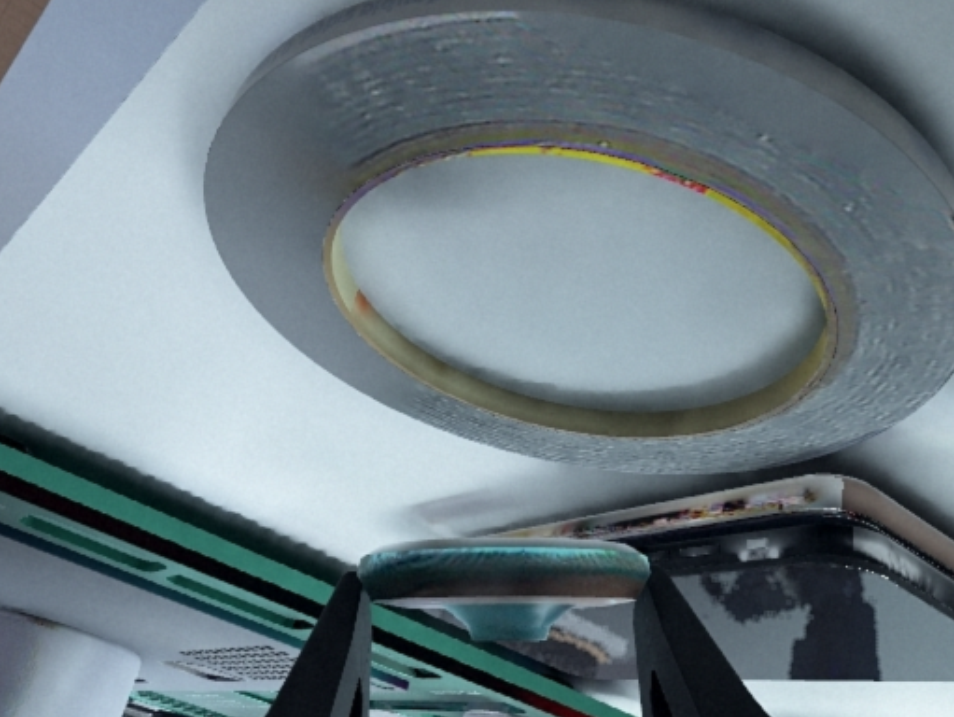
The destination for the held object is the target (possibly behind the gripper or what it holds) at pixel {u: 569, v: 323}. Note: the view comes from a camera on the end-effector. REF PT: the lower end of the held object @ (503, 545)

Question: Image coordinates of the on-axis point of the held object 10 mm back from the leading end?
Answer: (503, 614)
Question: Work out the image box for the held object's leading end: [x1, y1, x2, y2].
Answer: [367, 532, 639, 556]
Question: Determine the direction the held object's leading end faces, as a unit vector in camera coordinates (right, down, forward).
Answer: [-0.01, -0.96, 0.28]
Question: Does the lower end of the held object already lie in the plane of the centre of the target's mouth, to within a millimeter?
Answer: No
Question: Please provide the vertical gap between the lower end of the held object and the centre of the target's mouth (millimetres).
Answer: 35 mm
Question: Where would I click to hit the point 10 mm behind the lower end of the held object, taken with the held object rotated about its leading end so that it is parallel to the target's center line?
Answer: (489, 610)
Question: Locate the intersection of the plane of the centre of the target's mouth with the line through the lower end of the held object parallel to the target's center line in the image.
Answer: (547, 349)
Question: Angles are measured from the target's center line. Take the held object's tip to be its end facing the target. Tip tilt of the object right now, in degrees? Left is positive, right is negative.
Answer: +13°
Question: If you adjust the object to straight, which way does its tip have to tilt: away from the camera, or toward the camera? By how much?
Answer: Away from the camera, 13 degrees
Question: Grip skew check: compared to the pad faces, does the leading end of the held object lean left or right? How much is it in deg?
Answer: Right, 1 degree
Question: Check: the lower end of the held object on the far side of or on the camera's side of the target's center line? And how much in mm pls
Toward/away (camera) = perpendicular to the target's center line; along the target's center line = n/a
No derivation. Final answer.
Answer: Far side, 10 mm
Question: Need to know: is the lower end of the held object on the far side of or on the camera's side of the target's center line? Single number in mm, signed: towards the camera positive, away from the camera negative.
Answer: -10
